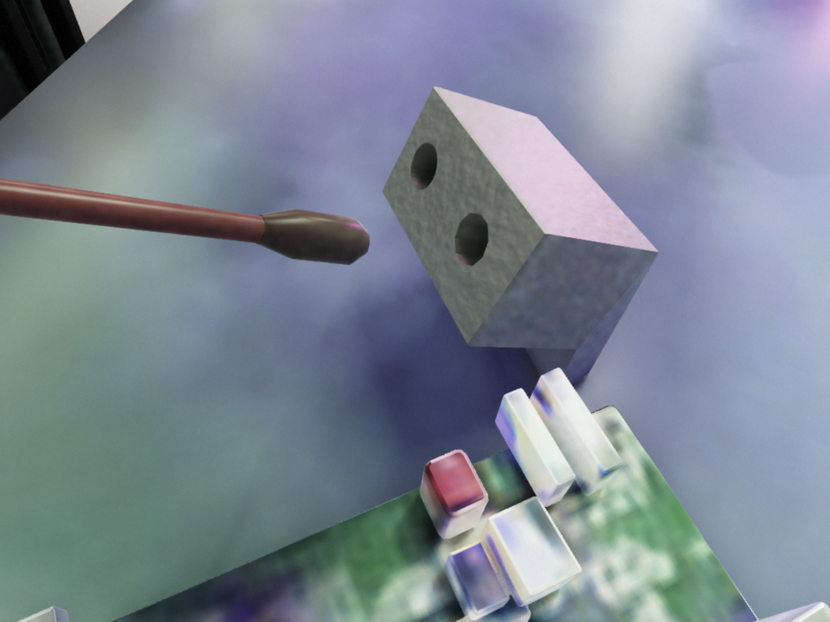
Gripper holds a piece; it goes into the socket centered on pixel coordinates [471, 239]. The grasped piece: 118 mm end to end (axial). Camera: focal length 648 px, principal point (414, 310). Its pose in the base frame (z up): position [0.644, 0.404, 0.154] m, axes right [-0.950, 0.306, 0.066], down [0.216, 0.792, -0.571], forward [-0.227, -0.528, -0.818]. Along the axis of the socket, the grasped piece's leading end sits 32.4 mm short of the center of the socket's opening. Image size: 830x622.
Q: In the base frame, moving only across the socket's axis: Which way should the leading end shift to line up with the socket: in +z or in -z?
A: -z

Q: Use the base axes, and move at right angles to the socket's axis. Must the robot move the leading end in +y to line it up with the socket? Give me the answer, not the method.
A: No

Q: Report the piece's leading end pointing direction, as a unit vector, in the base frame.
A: [-0.90, 0.01, -0.43]

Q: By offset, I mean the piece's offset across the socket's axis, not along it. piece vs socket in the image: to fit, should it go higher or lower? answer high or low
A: high

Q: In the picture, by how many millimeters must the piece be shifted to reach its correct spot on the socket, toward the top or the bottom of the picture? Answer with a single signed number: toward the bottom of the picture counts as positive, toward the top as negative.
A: -3.7 mm

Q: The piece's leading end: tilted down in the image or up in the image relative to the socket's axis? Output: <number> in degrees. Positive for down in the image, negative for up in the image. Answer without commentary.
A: 0

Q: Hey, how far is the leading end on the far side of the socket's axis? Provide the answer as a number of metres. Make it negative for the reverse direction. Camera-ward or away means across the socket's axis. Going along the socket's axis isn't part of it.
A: -0.0094
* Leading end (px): (363, 242)
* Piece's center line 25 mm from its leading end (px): (229, 225)
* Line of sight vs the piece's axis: 62 degrees
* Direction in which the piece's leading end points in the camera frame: [0.83, 0.05, 0.55]
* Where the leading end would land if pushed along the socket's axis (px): (495, 259)
